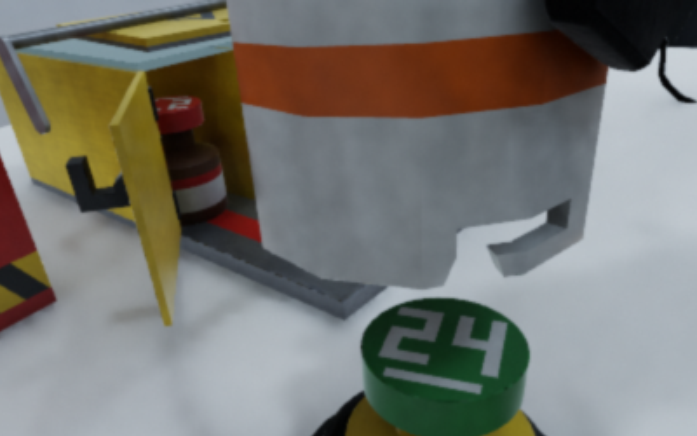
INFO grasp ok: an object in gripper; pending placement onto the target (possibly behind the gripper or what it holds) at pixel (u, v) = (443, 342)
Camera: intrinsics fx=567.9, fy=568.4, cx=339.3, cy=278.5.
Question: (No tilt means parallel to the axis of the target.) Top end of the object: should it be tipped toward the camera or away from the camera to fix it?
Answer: toward

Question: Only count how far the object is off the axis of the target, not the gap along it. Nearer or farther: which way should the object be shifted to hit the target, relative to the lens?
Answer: Nearer

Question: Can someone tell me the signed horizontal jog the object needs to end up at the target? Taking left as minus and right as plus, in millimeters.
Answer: +6 mm

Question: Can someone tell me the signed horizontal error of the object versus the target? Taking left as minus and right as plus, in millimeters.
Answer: -6 mm
